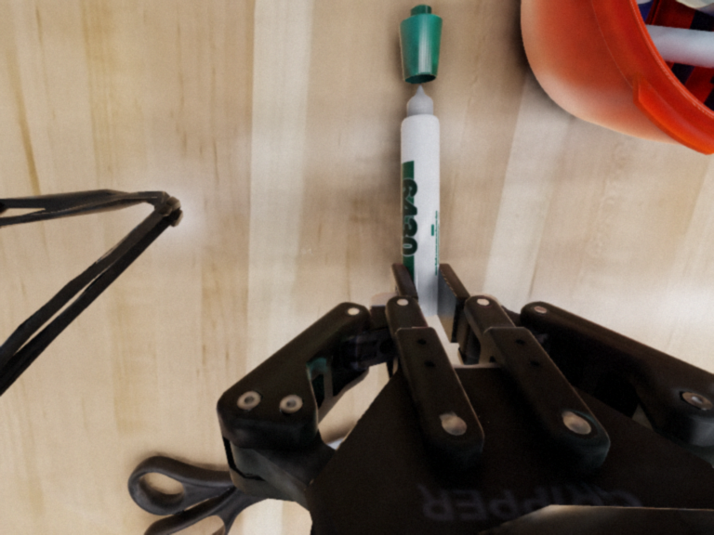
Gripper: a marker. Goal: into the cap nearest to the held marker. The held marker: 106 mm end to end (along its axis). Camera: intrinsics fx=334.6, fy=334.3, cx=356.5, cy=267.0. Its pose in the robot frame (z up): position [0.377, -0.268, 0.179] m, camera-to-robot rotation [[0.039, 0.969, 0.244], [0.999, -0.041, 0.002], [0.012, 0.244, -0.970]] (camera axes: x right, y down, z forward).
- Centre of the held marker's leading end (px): (420, 85)
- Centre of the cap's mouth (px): (420, 79)
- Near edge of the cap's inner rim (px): (420, 74)
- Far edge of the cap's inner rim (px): (420, 83)
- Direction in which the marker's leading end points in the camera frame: [-0.02, -0.99, -0.11]
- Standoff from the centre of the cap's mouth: 3 mm
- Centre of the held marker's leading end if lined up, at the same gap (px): (420, 86)
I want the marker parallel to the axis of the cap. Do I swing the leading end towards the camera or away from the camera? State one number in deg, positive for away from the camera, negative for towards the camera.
-8.0
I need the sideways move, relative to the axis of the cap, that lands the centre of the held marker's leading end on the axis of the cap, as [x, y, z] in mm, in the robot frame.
[0.0, 0.4, -1.8]
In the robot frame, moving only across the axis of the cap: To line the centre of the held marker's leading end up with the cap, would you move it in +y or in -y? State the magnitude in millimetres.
0 mm
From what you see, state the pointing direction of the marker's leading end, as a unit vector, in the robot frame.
[-0.99, 0.02, -0.13]
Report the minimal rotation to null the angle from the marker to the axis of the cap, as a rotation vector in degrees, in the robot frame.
[0, 8, 1]
